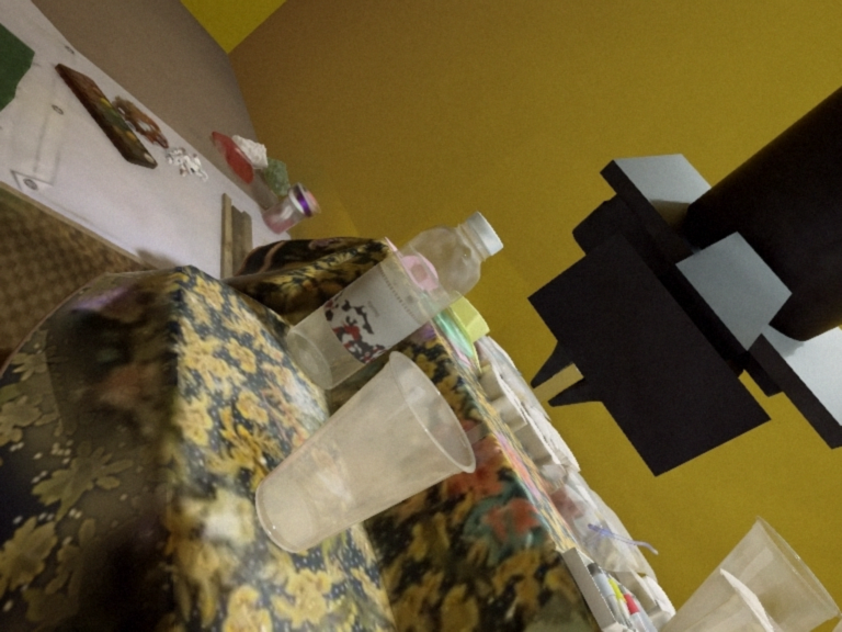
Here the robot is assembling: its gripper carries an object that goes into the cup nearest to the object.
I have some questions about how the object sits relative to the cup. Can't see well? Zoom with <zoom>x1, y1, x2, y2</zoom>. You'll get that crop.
<zoom>280, 270, 640, 630</zoom>
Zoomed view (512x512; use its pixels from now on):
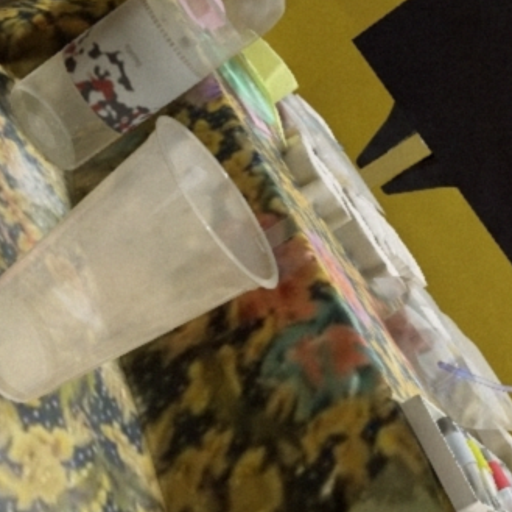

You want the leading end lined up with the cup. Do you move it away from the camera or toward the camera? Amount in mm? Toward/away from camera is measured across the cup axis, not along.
Can't tell exactly from this view: probably between 2 mm toward and 10 mm away. I'd look again from closer, or from another side.

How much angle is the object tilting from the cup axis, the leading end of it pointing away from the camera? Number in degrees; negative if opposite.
24.8

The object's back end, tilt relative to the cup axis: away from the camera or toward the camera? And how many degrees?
Toward, 24.8 degrees

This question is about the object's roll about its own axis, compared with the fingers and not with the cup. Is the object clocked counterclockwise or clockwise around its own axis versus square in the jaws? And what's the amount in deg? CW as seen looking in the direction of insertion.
Unclear from this view: probably between 10.0 degrees clockwise and 30.0 degrees counterclockwise. I'd look again from closer, or from another side.

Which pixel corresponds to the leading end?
(259, 245)

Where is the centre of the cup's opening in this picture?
(220, 197)

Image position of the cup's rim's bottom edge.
(273, 276)

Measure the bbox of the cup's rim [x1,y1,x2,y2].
[163, 122, 274, 278]

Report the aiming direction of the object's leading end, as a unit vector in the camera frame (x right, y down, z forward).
[-0.63, 0.57, 0.54]

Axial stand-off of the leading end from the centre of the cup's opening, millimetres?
3 mm

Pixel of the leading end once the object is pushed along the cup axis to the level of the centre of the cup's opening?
(254, 248)

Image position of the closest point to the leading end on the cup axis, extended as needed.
(224, 193)

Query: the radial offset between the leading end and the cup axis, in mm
25 mm
